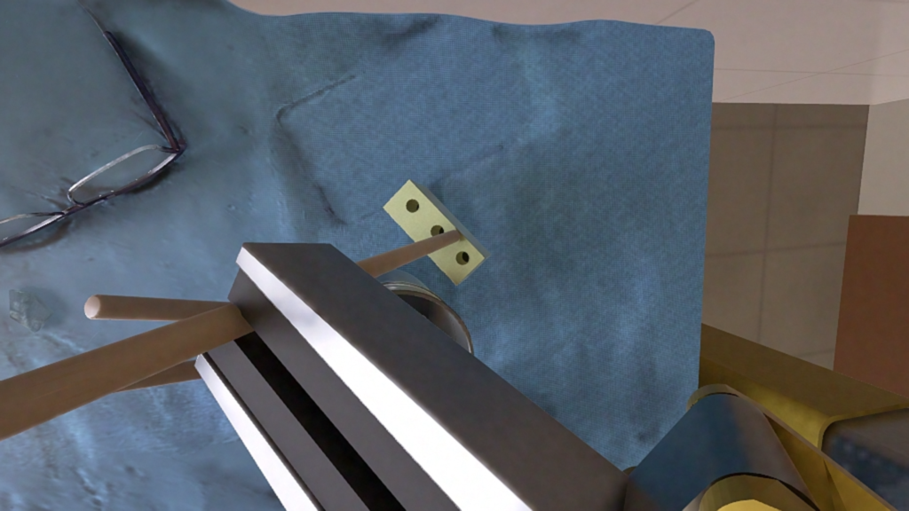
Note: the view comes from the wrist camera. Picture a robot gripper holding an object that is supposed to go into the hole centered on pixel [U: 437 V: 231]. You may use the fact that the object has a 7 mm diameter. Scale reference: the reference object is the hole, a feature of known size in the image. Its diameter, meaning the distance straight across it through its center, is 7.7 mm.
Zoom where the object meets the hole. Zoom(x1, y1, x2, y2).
zoom(420, 180, 520, 280)
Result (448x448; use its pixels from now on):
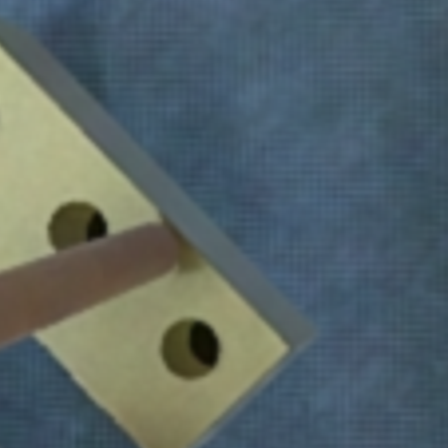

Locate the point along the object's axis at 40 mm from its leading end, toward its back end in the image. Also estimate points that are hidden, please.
(39, 294)

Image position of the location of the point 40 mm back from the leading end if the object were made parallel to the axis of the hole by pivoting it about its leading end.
(79, 250)

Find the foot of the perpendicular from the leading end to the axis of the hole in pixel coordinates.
(74, 231)

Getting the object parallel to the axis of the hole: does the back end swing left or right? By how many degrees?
right, 6 degrees

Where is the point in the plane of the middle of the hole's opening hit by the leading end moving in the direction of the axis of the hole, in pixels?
(154, 250)

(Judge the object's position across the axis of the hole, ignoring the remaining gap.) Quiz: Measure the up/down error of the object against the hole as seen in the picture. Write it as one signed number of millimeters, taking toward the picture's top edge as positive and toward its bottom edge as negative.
-2 mm

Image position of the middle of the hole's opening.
(77, 231)

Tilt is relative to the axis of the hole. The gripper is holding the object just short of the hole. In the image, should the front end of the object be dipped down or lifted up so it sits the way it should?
down

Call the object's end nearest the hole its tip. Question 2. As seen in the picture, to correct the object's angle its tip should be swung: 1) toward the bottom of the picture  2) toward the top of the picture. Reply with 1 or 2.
1

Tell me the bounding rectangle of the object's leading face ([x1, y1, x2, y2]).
[124, 222, 180, 278]

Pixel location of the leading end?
(152, 250)

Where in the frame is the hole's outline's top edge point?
(77, 200)

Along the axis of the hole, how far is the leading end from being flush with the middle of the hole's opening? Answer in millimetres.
Can't tell exactly when looking along the axis: probably 0 to 8 mm. A look from the side would settle it.

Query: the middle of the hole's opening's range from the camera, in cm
21.8 cm

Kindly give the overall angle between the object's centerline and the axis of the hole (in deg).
9 degrees
